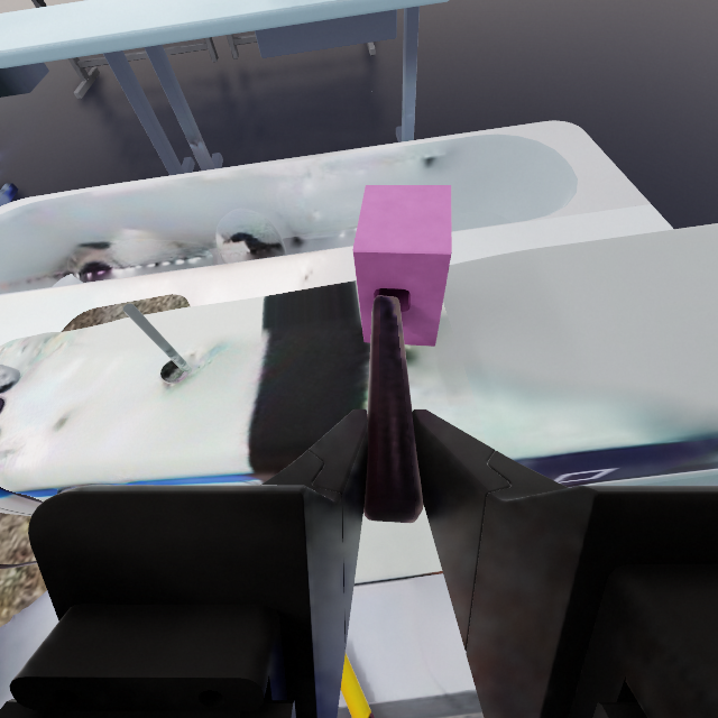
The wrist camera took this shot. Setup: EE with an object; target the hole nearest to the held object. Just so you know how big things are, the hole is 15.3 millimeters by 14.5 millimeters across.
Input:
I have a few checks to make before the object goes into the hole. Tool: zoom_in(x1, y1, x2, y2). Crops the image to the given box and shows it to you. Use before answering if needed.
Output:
zoom_in(320, 250, 450, 380)
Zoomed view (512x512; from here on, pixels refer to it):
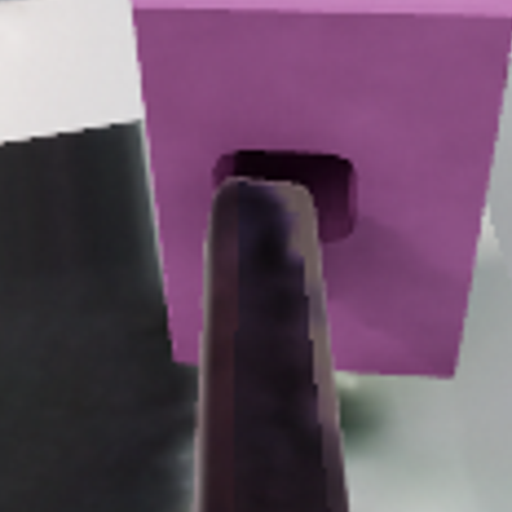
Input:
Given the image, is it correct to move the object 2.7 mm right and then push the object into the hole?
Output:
Not yet. Swing the object's back end 6° left and 11° to the far side, pivoting on its leading end. Roll it 9° counterclockwise, as seen from its back end. Then make that move, and slide it straight in.
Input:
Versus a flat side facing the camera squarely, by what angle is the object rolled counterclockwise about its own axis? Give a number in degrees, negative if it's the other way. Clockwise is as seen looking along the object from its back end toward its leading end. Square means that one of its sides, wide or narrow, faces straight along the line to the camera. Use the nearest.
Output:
-10
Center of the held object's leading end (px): [258, 213]
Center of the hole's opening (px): [285, 198]
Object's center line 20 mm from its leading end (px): [262, 341]
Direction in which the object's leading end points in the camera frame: [0.03, -0.73, 0.68]
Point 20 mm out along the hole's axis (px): [269, 349]
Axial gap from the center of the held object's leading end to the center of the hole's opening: 2.1 mm
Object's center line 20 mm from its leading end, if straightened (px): [240, 366]
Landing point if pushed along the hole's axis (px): [260, 198]
